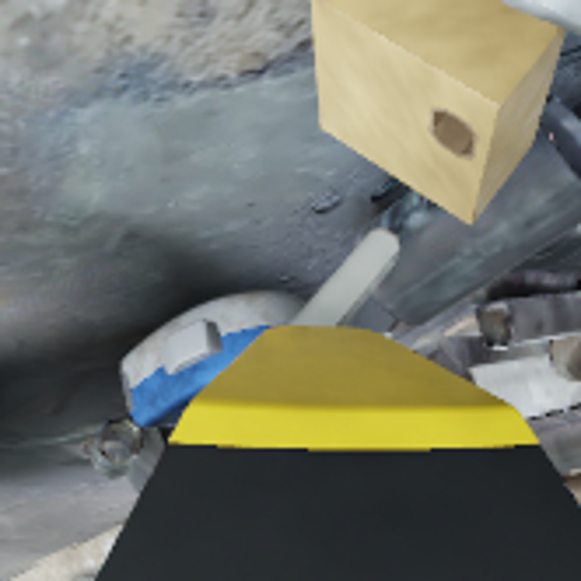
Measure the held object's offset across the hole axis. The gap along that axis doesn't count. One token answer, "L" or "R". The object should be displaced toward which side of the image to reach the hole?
L
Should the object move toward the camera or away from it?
away
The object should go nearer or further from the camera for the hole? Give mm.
Further, 5.1 mm.
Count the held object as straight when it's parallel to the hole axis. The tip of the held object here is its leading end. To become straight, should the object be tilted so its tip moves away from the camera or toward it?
It should be tilted so its tip moves toward the camera.
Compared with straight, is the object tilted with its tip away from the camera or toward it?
It's tilted with its tip away from the camera.
